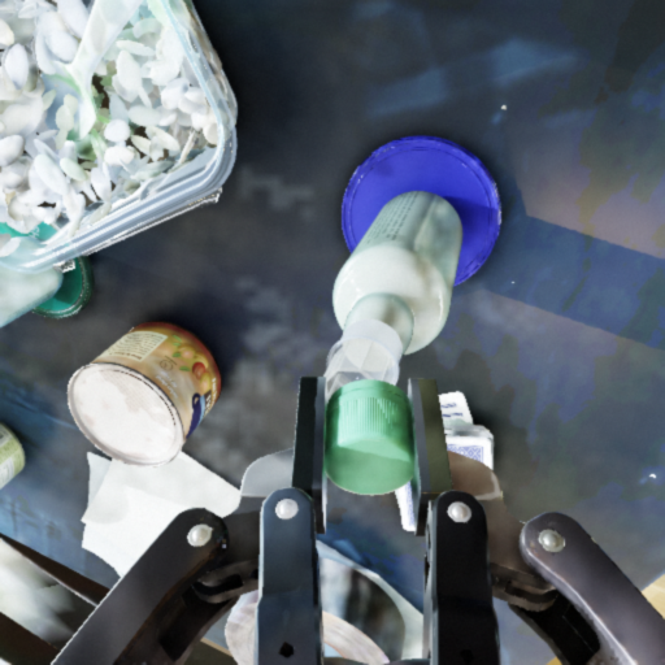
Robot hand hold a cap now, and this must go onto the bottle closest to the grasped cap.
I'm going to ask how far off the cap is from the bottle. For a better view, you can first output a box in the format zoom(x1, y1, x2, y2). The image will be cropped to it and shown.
zoom(280, 320, 460, 500)
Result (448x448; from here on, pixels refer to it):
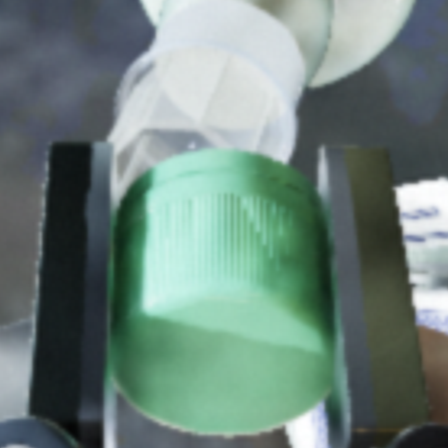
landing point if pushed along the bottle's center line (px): x=233, y=190
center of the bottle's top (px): x=177, y=186
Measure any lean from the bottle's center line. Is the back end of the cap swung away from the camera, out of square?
Yes
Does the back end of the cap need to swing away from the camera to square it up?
No
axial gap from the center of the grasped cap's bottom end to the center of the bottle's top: 7 mm
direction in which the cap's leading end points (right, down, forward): [0.03, -0.62, 0.78]
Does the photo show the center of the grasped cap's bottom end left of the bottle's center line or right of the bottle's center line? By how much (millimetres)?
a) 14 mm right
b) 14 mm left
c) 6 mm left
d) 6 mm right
d
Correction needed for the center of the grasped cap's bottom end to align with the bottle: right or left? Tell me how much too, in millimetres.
left, 6 mm
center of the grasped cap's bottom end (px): x=221, y=224
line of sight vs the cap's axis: 46 deg
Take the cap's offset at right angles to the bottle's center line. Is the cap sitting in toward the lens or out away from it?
in
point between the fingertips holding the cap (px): x=220, y=198
